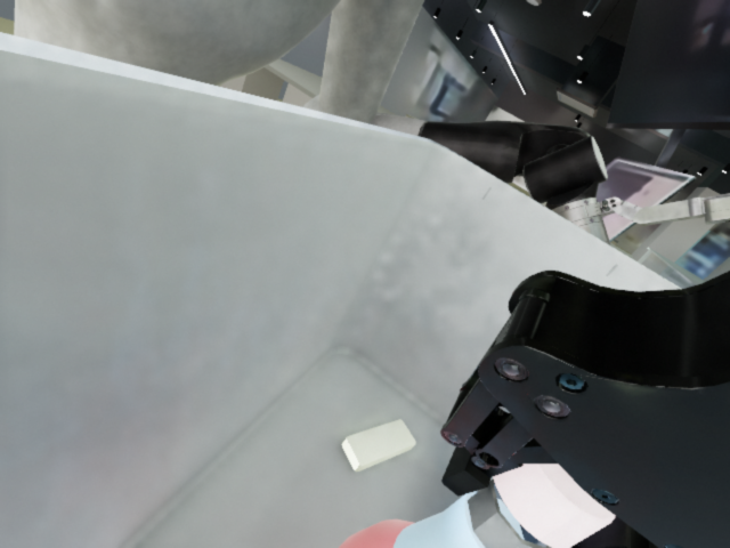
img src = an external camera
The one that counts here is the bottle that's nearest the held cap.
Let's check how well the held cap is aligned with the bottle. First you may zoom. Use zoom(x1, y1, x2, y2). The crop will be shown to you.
zoom(440, 368, 620, 548)
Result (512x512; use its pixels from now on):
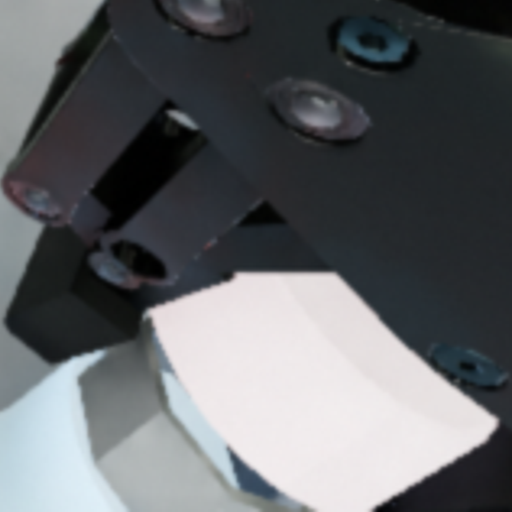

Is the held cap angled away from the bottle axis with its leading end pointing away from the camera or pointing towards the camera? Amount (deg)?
towards, 0.2°

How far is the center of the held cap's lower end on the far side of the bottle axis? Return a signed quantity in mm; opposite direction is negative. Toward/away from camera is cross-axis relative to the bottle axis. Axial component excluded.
-3.3

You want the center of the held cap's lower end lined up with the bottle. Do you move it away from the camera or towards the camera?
away

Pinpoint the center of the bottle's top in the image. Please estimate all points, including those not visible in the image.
(234, 398)

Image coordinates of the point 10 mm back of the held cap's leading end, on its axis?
(325, 304)

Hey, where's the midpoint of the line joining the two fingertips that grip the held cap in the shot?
(200, 372)

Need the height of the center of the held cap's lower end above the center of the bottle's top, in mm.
9.1 mm

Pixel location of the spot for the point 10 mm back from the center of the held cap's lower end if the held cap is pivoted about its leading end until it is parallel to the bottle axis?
(325, 304)

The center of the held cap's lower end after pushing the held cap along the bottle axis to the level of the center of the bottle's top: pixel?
(208, 393)
